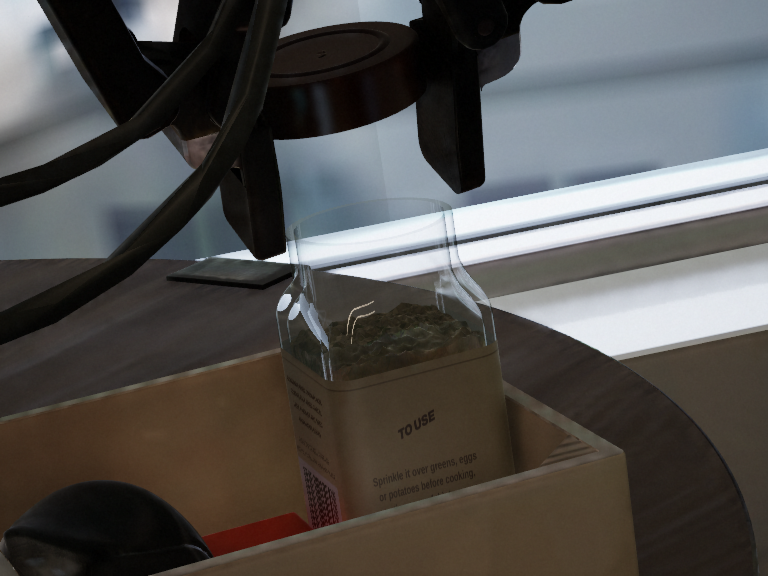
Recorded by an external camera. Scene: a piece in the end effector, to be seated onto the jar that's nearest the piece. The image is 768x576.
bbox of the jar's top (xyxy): [285, 197, 452, 245]
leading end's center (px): (331, 104)
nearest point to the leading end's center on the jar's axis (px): (351, 105)
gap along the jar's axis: 27.2 mm

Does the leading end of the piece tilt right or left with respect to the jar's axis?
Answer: right

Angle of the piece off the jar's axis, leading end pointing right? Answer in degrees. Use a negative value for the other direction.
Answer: 4
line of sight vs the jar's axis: 76 degrees

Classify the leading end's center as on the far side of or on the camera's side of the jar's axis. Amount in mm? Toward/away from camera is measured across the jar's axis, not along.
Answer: far side, 3.8 mm

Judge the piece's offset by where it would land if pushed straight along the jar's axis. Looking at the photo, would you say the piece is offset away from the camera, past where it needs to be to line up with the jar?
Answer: Yes
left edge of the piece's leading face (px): (235, 124)
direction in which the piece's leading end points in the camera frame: [0.20, 0.91, 0.36]

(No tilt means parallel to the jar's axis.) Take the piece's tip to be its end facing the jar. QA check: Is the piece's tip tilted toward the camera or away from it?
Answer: The tip is tilted 5° away from the camera.

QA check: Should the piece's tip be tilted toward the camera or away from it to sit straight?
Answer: The tip should be tilted 5° toward the camera.
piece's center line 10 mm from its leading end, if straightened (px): (325, 61)

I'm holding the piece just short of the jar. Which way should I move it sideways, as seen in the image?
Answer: Right.
